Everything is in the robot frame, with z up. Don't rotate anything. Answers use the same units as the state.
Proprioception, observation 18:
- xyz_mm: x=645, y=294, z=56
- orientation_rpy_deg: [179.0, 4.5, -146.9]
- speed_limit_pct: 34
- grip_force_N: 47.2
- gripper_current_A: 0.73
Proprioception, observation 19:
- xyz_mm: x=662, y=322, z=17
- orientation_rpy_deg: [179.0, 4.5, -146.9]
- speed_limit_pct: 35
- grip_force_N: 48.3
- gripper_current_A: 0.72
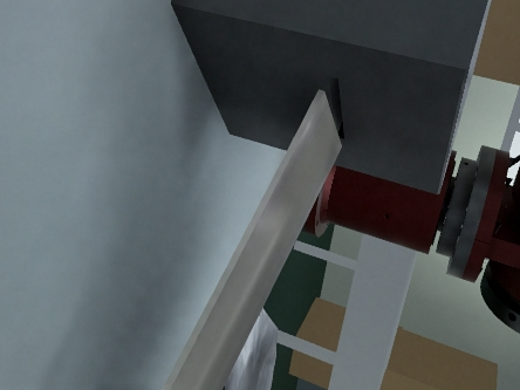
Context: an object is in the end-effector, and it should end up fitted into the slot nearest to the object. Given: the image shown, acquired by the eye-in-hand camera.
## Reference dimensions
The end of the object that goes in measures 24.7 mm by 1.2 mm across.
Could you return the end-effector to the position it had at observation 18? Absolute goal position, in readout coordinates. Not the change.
x=645, y=294, z=56
